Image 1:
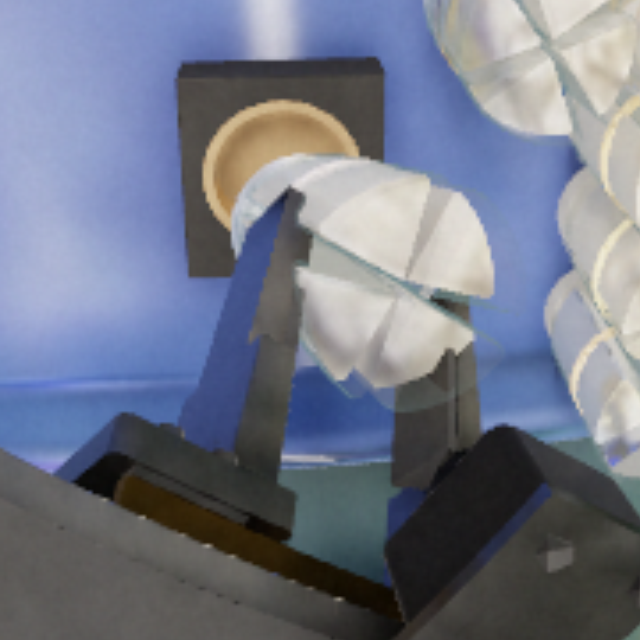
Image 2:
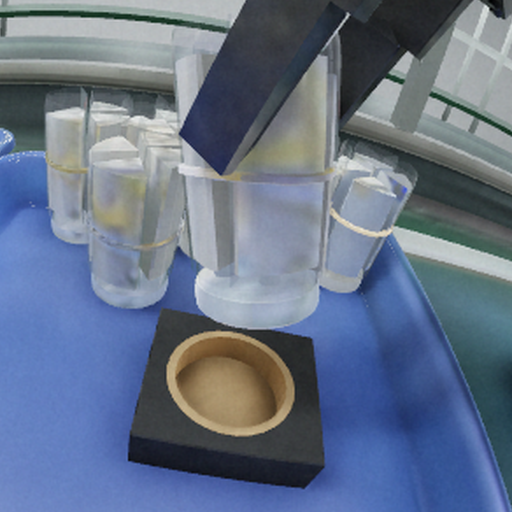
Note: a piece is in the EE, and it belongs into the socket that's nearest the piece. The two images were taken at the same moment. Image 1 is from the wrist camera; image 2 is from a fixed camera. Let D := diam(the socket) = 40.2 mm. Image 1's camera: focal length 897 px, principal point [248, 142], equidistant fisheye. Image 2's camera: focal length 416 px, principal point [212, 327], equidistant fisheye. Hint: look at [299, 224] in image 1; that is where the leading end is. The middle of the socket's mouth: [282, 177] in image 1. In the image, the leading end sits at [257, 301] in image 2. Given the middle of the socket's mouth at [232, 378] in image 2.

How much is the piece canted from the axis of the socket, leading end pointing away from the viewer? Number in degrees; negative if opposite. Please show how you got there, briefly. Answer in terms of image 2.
If it were straight, the piece would be seen about 52° from end-on
It's seen about 64° from end-on
Its rear end leans 64 - 52 = 12° away from the viewer, so its leading end points toward the viewer
Answer: -12

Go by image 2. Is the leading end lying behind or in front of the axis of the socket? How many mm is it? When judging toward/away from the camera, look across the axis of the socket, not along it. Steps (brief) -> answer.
Image 2: leading end at [257, 301], socket at [232, 378]
Image 1: leading end at [299, 224], socket at [282, 177]
Let g be the gap along the axis, d the offset away from image 2's camera, and s the offset to the right in image 2
s ≈ -0.9 mm
In image 2 it looks 24.2 mm out along the axis: 0.65 g + 0.76 d = 24.2
In image 1 it looks 3.7 mm across the axis (right is positive): 0.97 d - 0.25 s = 3.7
Solving: g = 33.0 mm, d = 3.6 mm
Answer: Behind, 3.6 mm

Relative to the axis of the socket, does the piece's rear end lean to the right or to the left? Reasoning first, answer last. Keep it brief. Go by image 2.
Leading end at [257, 301]
30 mm back along its center line: [257, 202]
If it were straight, that would be at [286, 216]
The difference has a component of 32.9 px to the left
At about 3.77 px/mm, that's 32.9 / 3.77 = 8.7 mm
Its rear end leans asin(8.7 / 30) = 17° that way, so its leading end points to the right
Answer: Left
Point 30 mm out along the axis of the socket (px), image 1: [284, 220]
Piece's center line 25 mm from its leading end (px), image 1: [330, 243]
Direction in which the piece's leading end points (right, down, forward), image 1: [-0.23, -0.08, 0.97]
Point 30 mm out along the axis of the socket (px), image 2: [254, 317]
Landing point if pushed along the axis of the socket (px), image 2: [232, 370]
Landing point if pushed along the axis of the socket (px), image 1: [295, 176]
